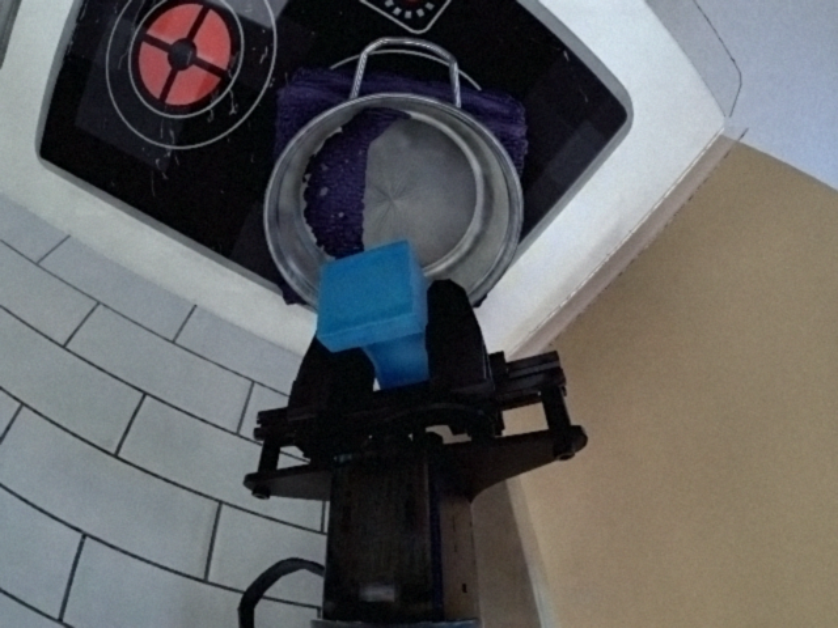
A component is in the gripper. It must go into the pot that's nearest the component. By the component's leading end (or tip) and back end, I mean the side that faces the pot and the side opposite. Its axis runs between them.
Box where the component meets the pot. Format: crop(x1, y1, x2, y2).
crop(150, 100, 600, 550)
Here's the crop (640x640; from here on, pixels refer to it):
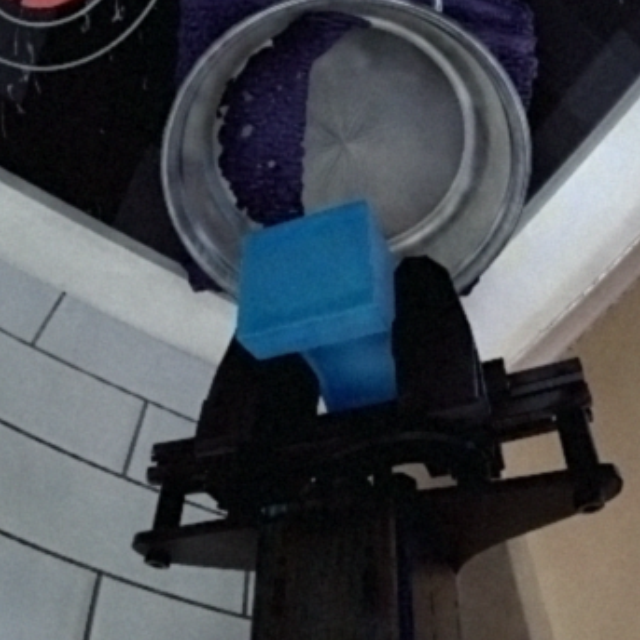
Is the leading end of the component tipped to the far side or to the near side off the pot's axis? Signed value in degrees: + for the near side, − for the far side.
+19
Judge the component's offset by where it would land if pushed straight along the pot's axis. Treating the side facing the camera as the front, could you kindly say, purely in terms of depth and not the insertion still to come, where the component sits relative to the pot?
Behind it
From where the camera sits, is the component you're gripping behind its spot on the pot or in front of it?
Behind
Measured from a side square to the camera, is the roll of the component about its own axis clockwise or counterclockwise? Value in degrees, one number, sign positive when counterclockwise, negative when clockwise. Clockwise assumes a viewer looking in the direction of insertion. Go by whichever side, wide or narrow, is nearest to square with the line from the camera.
+17
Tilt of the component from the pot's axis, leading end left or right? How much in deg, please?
0 deg
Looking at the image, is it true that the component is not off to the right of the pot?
Yes
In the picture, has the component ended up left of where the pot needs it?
Yes
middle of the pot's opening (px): (347, 182)
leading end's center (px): (349, 292)
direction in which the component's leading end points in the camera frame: [-0.09, -0.82, 0.56]
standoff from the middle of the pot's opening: 15.2 mm
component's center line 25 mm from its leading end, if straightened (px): (353, 356)
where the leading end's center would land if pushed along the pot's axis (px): (347, 261)
